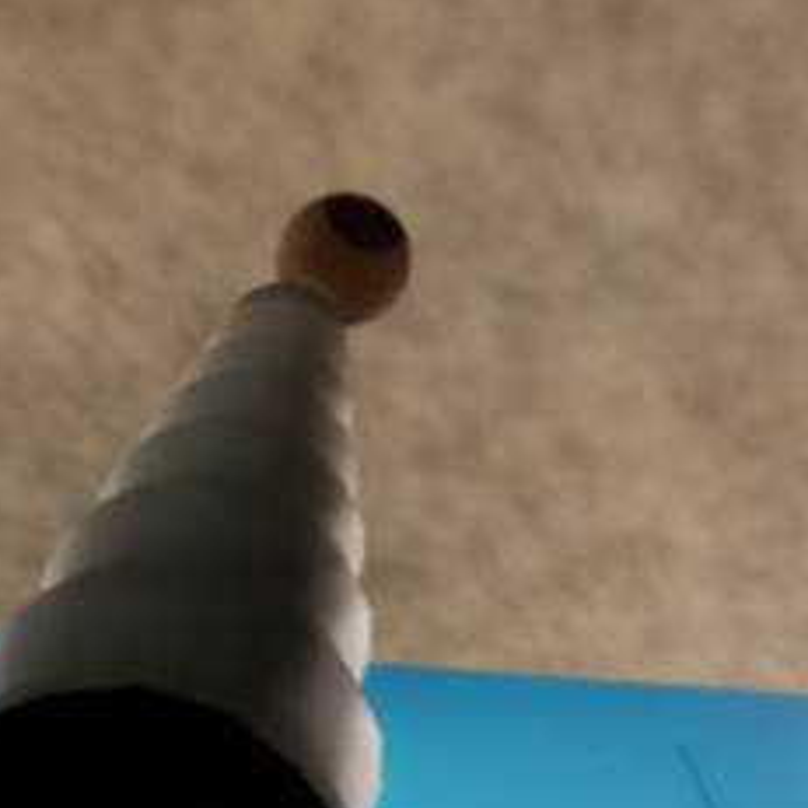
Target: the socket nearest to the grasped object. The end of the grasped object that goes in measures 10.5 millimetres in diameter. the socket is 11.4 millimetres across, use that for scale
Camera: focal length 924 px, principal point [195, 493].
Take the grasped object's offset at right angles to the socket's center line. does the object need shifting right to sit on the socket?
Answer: no
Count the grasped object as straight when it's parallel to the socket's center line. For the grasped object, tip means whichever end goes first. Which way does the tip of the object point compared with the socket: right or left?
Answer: Left
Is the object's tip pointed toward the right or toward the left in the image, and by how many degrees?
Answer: Toward the left, 4°
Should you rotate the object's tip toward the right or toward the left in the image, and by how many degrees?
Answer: Toward the right, 4°
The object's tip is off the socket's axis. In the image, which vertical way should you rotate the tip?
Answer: Down
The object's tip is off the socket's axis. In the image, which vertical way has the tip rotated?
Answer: Up
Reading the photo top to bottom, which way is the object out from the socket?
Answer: Toward the top
